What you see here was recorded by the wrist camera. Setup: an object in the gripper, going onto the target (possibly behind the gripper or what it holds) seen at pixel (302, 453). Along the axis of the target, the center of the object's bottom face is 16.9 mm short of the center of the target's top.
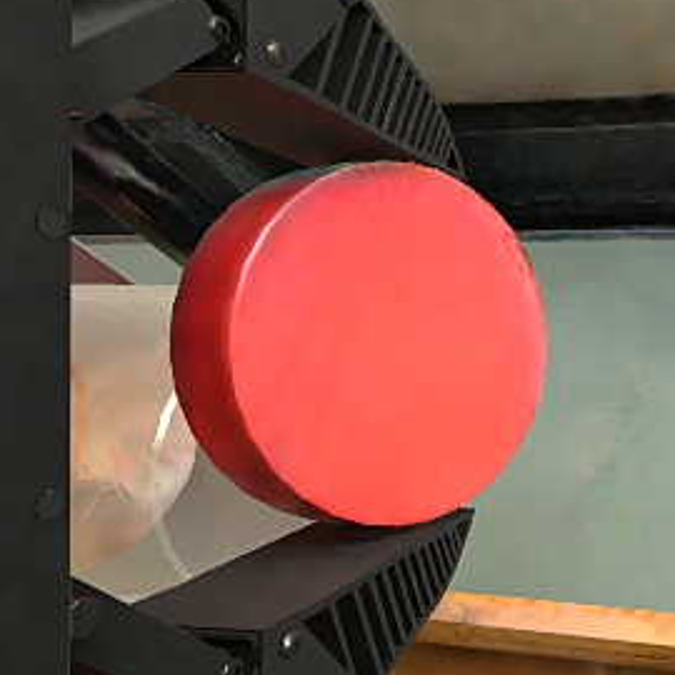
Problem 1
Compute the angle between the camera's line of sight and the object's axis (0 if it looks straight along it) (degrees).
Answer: 37°
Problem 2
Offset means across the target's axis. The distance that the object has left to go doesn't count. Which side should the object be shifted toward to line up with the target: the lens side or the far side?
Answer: the far side
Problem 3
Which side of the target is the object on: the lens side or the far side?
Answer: the lens side
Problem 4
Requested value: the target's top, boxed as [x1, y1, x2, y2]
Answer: [150, 304, 404, 611]
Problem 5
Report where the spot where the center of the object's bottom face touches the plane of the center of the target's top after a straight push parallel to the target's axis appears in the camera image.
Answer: [300, 342]
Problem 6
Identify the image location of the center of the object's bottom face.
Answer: [370, 343]
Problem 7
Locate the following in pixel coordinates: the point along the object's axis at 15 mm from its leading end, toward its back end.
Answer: [421, 343]
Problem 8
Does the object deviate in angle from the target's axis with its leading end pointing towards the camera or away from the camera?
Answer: away
